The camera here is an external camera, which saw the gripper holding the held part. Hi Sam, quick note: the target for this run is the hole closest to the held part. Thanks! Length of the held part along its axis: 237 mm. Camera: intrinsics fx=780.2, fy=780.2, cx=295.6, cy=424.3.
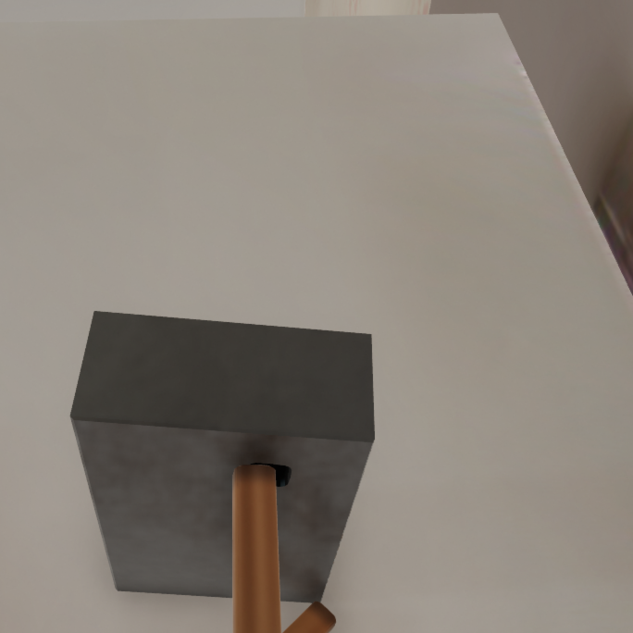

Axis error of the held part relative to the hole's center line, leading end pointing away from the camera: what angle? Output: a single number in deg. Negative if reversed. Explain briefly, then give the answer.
If it were straight, the held part would be seen about 60° from end-on
It's seen about 62° from end-on
Its back end leans 62 - 60 = 2° away from the camera, so its leading end points towards the camera
Final answer: -2
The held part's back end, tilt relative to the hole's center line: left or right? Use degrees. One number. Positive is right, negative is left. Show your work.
Leading end at (253, 472)
10 mm back along its center line: (254, 523)
If it were straight, that would be at (250, 522)
The difference has a component of 4.5 px right
At about 5.76 px/mm, that's 4.5 / 5.76 = 0.8 mm
Its back end leans asin(0.8 / 10) = 5° that way, so its leading end points left
Final answer: 5
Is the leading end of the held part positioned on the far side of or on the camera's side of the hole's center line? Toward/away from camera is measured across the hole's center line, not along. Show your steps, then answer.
Leading end at (253, 472), hole at (268, 475)
Gap along the axis ≈ 2.2 mm
Pushed straight in, it lands at (254, 462)
Its miss has a component of 12.1 px towards the camera
Scale that way ≈ 2.74 px/mm
Offset = 12.1 / 2.74 = 4.4 mm
Final answer: Camera's side
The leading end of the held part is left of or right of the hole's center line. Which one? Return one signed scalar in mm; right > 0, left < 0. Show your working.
Leading end at (253, 472), hole at (268, 475)
Gap along the axis ≈ 2.2 mm
Pushed straight in, it lands at (254, 462)
Its miss has a component of 15.0 px left
Scale that way ≈ 5.42 px/mm
Offset = 15.0 / 5.42 = 2.8 mm
Final answer: -2.8
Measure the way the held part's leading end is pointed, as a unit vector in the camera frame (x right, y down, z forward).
[-0.05, -0.85, 0.52]
